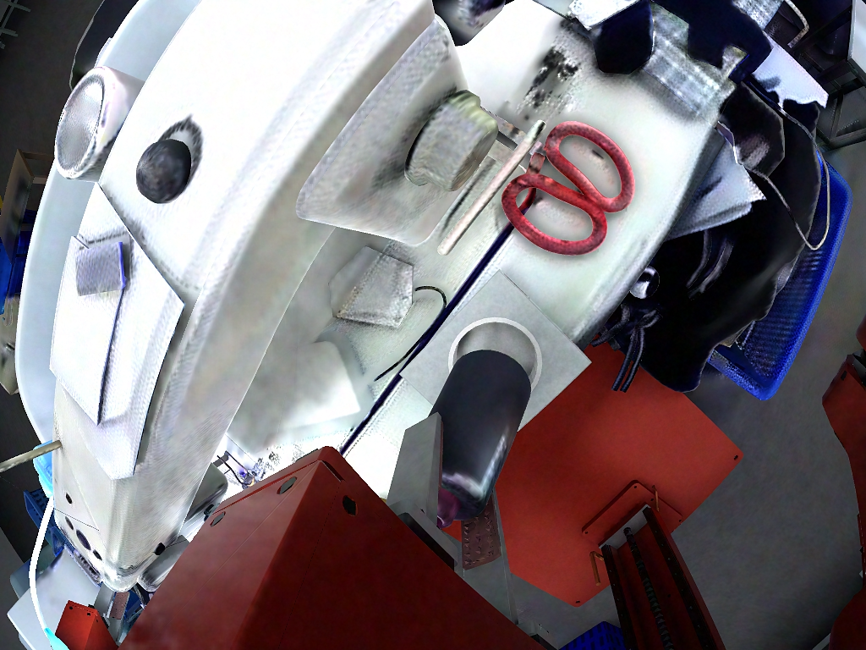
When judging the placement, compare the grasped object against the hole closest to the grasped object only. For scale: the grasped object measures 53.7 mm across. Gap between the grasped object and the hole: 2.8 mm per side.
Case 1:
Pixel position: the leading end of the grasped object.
(492, 380)

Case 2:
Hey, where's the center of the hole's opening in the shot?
(495, 364)

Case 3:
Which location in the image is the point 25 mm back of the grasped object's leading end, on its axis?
(481, 406)

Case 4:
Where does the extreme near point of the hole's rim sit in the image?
(499, 321)

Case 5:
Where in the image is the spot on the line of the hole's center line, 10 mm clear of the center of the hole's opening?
(494, 367)

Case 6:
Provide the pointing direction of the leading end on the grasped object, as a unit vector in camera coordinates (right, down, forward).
[0.38, -0.52, 0.77]

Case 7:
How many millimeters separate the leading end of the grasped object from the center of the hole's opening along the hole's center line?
Unclear when looking along the axis: probably 0 to 28 mm. A side view would settle it.

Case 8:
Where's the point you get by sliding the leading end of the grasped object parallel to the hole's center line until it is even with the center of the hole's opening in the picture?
(492, 373)

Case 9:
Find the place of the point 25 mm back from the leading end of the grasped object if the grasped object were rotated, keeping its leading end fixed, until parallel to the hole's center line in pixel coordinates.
(490, 392)

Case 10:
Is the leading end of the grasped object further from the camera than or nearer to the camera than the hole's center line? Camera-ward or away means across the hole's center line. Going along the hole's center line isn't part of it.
Further

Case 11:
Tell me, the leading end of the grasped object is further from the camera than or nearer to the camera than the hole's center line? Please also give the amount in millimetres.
7 mm further

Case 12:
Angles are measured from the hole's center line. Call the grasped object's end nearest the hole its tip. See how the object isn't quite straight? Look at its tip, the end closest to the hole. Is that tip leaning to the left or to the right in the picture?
Right

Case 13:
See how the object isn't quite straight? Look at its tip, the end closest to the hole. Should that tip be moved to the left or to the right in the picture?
Left

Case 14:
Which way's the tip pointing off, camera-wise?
Toward the camera.

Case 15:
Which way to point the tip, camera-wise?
Away from the camera.
